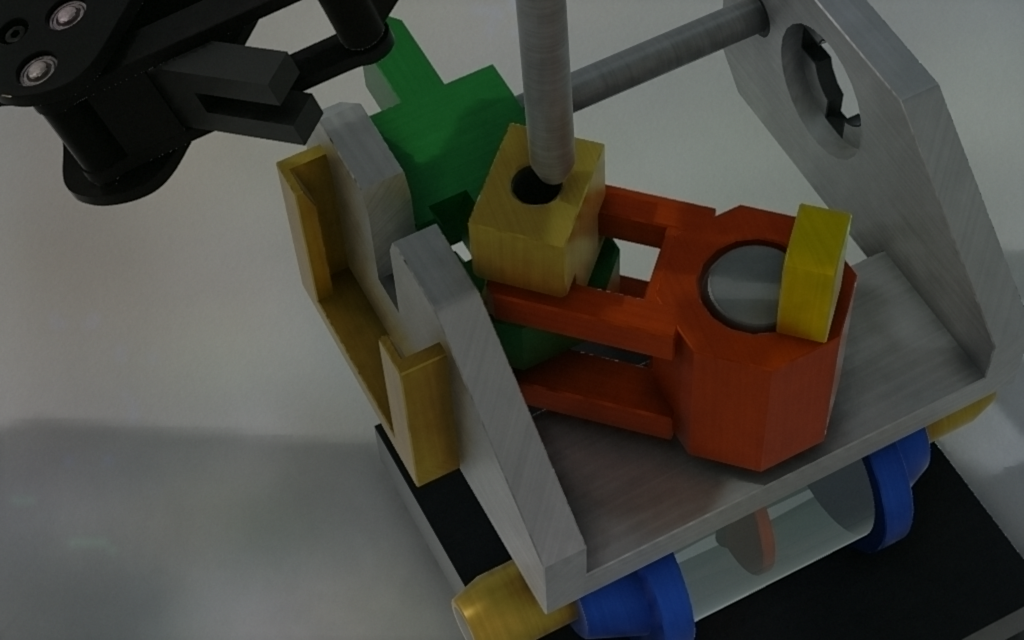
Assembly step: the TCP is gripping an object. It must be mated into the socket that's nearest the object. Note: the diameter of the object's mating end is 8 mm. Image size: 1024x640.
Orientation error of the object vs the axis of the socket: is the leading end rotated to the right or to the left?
right
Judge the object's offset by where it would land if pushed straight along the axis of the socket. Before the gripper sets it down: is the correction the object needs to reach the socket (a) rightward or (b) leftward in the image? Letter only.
b
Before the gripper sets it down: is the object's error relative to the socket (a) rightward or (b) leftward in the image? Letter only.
a
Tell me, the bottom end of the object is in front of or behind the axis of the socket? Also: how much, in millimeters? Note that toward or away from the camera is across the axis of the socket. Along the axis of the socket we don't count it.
0.9 mm in front
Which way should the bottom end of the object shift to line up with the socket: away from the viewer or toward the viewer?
away
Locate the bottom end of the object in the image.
(553, 173)
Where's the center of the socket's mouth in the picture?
(536, 183)
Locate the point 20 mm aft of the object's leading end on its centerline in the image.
(548, 98)
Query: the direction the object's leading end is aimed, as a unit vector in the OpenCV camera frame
[0.06, 0.56, 0.82]
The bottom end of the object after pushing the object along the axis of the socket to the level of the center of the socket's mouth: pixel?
(554, 186)
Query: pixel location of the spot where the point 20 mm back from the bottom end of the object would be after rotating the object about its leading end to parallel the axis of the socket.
(551, 99)
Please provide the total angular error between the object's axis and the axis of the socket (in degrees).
1.9
